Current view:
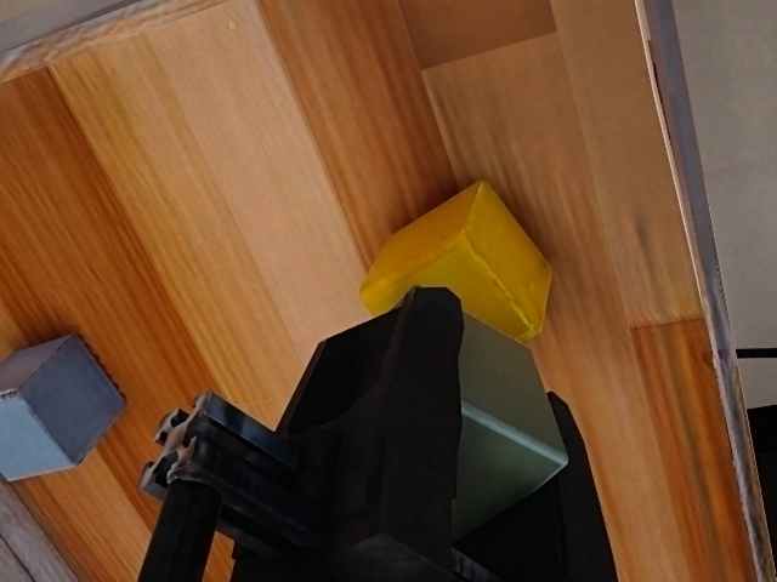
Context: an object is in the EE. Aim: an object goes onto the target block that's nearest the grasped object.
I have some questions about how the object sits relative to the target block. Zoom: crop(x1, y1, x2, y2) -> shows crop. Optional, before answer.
crop(280, 160, 590, 470)
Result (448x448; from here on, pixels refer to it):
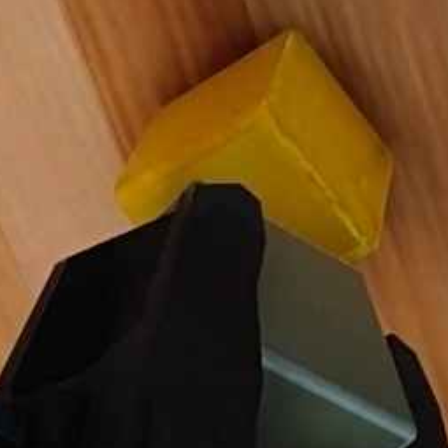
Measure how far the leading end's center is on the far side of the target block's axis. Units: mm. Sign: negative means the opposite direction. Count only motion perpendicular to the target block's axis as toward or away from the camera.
0
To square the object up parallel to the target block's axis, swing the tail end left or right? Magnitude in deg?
Left, 19°
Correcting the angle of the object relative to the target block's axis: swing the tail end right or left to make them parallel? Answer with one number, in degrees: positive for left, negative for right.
19
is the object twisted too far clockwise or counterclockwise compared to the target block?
counterclockwise
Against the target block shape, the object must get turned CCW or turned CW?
CW
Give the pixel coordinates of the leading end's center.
[213, 294]
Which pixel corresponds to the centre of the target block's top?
[239, 225]
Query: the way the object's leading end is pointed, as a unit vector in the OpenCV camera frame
[-0.07, -0.57, 0.82]
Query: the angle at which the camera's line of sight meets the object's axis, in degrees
41°
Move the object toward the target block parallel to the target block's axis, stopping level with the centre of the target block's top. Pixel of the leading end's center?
[239, 223]
